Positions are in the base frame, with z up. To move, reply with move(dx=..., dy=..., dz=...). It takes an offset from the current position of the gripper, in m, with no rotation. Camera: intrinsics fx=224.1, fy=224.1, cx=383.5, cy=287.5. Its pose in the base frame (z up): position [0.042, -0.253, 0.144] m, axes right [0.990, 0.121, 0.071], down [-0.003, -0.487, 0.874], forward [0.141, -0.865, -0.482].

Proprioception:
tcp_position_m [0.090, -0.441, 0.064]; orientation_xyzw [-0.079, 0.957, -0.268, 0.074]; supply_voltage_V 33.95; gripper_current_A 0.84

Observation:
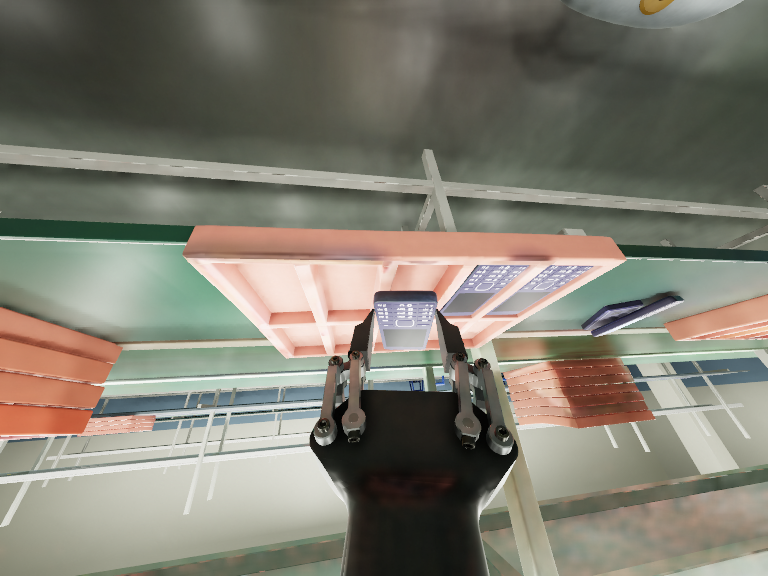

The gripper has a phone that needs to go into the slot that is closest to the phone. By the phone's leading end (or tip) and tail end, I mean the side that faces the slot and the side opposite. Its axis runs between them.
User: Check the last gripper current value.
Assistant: 0.84 A
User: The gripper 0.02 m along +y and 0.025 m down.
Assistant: move(dx=0.000, dy=0.020, dz=-0.025)
